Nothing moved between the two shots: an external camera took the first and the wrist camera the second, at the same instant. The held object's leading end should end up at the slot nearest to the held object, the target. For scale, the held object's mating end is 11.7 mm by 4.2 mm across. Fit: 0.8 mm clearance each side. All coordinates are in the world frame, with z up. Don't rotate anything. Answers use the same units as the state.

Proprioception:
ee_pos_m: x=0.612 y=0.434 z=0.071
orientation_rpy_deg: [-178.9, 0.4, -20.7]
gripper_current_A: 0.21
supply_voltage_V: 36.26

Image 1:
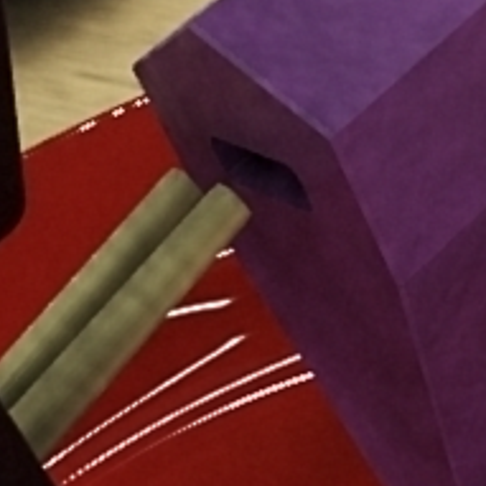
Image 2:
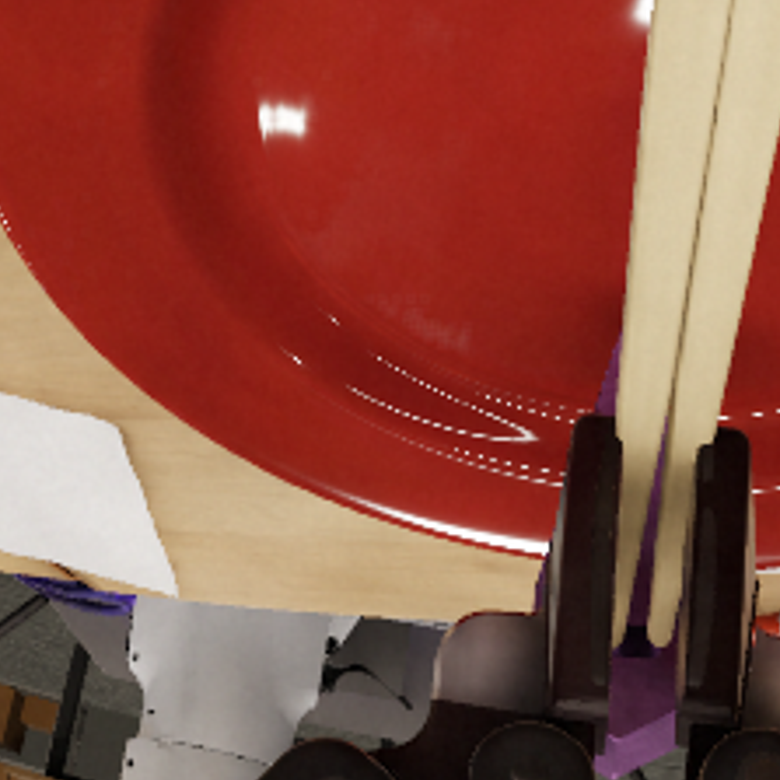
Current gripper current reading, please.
0.21 A
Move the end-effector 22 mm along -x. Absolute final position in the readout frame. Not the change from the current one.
x=0.590 y=0.434 z=0.071
